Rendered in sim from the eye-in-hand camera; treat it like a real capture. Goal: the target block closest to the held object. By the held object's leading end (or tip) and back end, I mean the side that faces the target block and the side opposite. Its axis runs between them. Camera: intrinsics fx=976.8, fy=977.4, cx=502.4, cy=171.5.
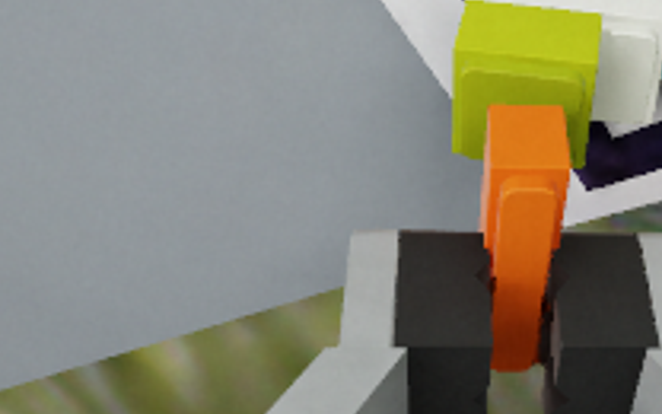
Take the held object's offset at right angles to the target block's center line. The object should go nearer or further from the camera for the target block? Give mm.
Nearer, 8.9 mm.

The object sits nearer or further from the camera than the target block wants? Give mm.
Further, 8.9 mm.

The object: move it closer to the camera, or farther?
Closer

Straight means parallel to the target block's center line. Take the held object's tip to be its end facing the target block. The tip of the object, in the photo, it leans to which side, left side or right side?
left

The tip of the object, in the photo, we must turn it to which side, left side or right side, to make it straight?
right

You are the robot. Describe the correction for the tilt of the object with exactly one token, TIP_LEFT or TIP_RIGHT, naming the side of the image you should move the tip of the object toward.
TIP_RIGHT

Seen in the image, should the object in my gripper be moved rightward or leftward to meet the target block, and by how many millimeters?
Leftward, 1.2 mm

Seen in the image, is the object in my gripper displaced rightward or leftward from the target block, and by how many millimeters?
Rightward, 1.2 mm

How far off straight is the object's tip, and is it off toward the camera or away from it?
2°, away from the camera

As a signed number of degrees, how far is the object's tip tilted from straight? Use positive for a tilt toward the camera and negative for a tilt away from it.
-2°
